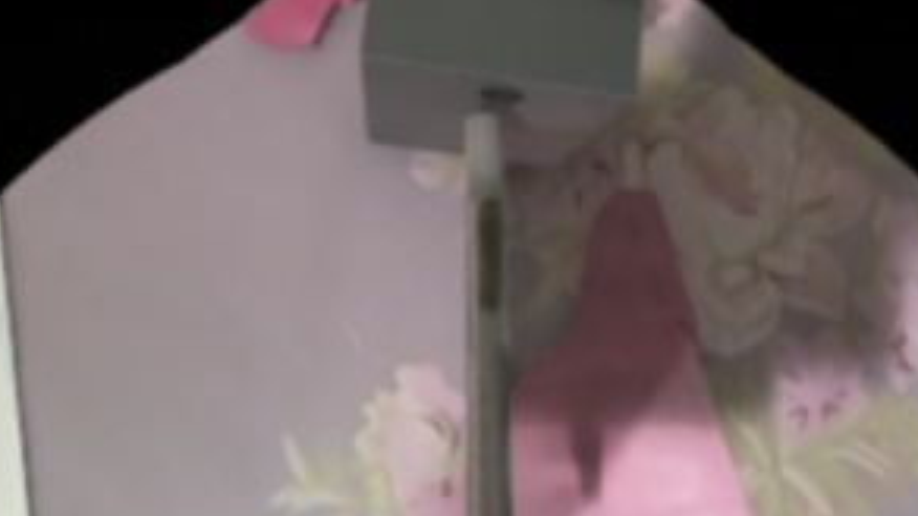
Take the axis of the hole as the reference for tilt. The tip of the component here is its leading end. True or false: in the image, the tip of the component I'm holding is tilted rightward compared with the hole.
False
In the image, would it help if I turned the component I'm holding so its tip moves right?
Yes
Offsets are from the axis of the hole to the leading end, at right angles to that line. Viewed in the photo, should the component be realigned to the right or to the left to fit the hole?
Right
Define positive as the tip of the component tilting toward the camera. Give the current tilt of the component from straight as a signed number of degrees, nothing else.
-12
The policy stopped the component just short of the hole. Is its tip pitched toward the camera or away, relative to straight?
Its tip is pitched away from the camera.
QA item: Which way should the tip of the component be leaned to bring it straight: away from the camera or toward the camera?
The tip should be leaned 12° toward the camera.
